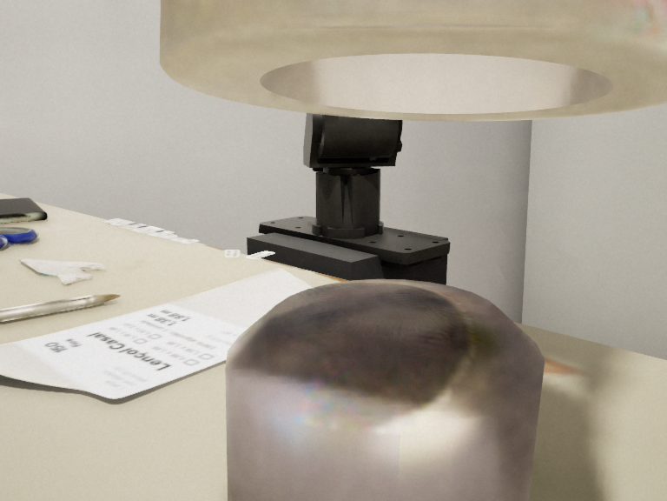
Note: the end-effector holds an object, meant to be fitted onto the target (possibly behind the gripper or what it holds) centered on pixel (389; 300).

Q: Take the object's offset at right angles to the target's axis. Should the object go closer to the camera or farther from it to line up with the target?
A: Closer
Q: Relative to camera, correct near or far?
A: Near
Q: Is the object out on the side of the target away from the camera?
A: Yes
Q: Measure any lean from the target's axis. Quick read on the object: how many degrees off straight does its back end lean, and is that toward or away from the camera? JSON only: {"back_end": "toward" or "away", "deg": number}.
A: {"back_end": "away", "deg": 7}
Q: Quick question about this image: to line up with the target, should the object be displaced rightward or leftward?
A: It should be displaced leftward.
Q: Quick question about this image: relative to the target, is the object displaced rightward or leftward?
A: It's displaced rightward.
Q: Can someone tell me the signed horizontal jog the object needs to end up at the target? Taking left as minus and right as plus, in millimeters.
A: -8.1 mm
